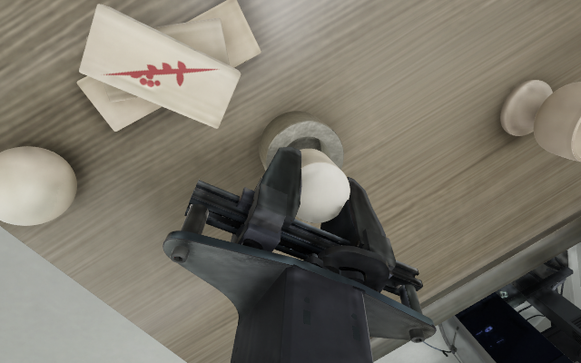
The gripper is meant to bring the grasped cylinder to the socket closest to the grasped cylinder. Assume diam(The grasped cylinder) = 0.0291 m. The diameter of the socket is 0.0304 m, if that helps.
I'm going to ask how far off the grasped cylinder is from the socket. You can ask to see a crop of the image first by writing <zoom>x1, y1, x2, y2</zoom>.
<zoom>260, 100, 380, 220</zoom>
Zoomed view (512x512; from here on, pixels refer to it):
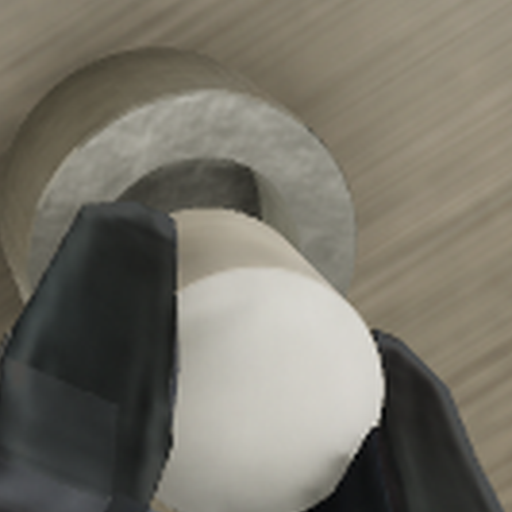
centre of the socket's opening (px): (196,263)
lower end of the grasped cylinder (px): (201,321)
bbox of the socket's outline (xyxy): [89, 157, 299, 363]
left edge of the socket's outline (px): (89,272)
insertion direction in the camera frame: [-0.22, -0.40, 0.89]
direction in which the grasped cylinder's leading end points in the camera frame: [-0.13, -0.30, 0.94]
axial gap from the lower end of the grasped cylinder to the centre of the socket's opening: 20.3 mm
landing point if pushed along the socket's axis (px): (162,265)

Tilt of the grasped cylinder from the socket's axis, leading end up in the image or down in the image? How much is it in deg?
down, 6.5 degrees

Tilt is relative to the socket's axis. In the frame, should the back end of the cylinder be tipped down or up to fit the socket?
down

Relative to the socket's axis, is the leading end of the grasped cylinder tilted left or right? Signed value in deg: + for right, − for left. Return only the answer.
5.6

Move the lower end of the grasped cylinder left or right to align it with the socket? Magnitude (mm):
right, 4.8 mm

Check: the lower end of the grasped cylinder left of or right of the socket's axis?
left
